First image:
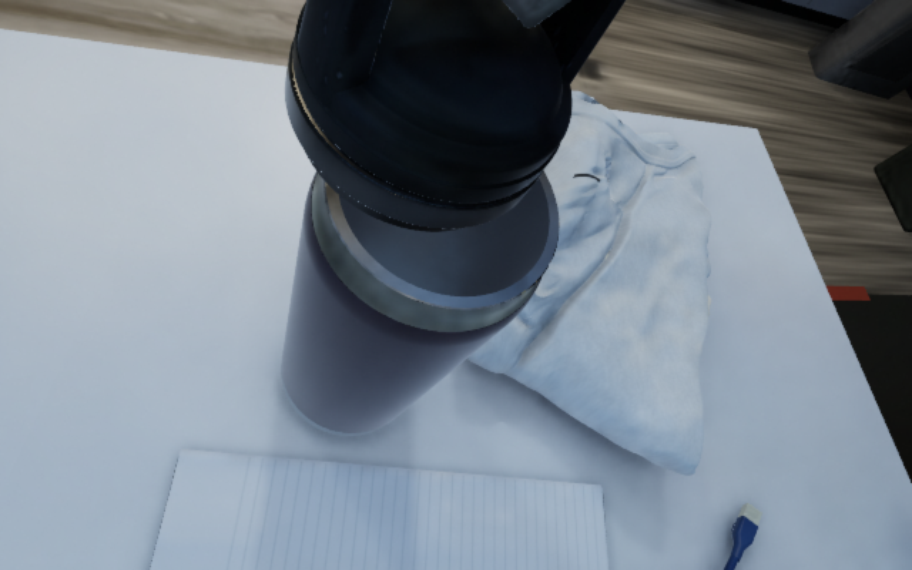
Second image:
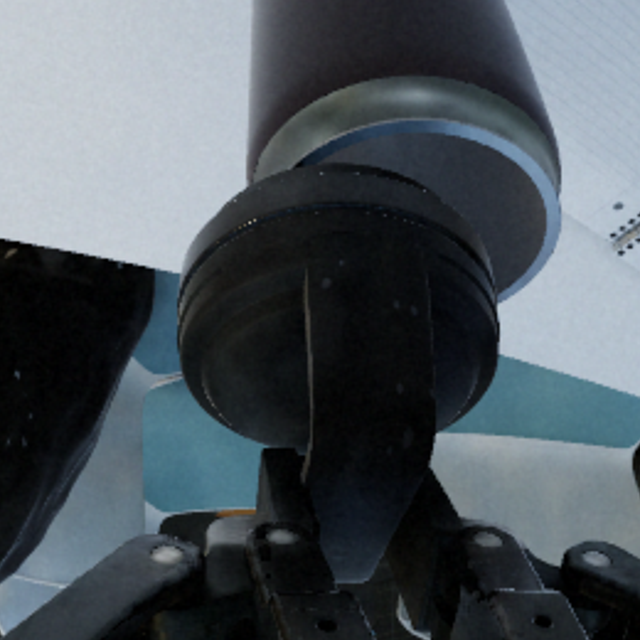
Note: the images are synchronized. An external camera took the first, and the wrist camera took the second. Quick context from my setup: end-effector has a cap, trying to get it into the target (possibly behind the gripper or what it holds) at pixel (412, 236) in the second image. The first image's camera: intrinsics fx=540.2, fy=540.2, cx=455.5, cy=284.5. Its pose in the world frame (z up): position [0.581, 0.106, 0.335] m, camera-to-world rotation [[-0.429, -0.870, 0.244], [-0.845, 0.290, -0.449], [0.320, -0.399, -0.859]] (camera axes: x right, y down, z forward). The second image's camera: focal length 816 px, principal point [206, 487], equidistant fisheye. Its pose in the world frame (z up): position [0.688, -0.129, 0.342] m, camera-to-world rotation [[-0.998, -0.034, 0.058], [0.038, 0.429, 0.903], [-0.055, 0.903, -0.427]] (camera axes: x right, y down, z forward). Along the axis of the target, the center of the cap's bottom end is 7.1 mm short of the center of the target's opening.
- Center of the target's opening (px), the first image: [450, 194]
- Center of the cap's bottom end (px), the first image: [412, 133]
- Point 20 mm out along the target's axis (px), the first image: [472, 156]
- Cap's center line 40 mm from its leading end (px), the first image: [461, 28]
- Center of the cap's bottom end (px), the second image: [335, 270]
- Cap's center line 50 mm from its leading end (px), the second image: [342, 435]
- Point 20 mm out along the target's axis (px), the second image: [420, 297]
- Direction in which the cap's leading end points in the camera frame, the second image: [0.06, -0.87, 0.48]
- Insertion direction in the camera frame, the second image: [0.06, -0.90, 0.43]
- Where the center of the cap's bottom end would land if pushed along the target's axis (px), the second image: [334, 249]
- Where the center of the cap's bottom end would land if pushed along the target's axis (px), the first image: [406, 148]
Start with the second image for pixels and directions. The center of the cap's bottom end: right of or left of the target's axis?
Left
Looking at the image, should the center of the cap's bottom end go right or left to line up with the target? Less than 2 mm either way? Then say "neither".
Right
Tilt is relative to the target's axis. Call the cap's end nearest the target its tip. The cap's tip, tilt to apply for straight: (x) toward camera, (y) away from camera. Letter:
x
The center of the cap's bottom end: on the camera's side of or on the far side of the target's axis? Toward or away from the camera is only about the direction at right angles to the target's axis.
Far side
